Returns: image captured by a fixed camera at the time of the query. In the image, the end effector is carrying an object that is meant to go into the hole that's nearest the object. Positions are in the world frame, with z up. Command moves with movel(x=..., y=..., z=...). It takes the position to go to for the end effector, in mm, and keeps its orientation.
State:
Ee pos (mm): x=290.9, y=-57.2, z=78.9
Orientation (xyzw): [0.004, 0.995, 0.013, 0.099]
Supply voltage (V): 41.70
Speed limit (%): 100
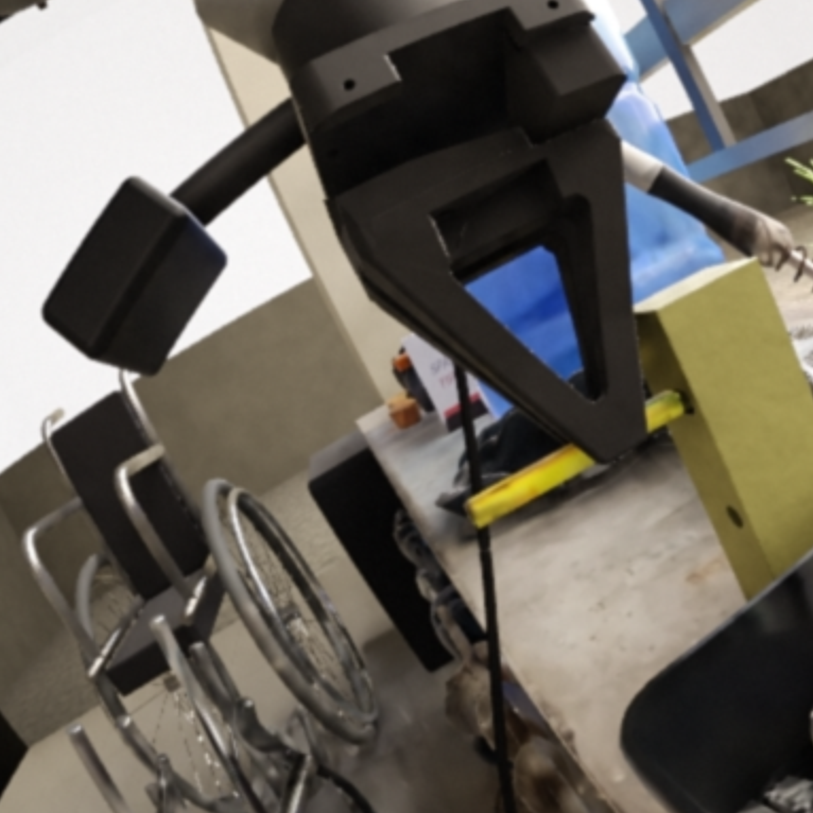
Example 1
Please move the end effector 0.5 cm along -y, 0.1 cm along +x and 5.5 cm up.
movel(x=291.9, y=-62.2, z=133.9)
